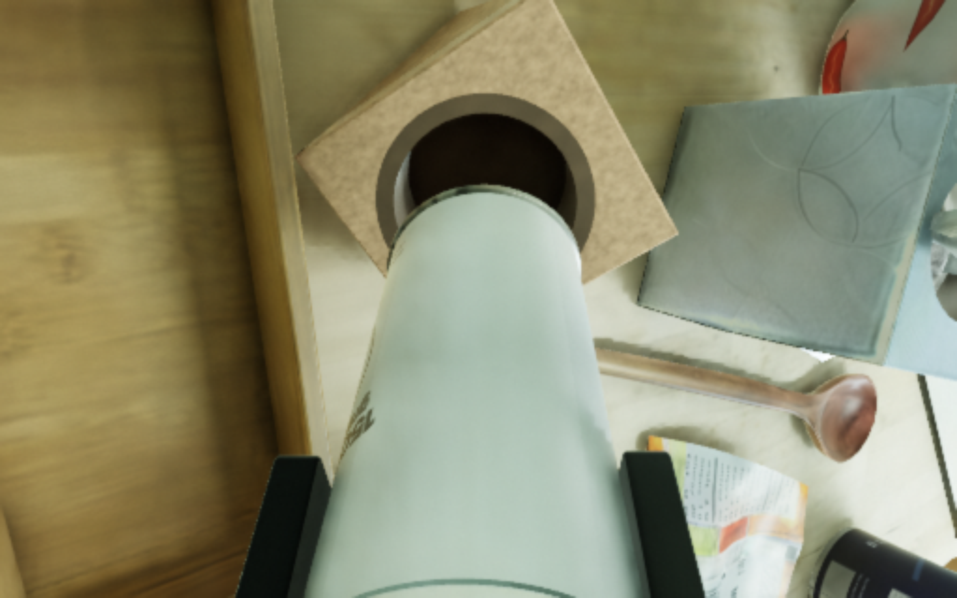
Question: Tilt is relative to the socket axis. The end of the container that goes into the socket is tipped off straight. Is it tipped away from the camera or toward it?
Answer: toward
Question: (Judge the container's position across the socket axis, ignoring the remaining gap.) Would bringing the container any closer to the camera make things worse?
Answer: No
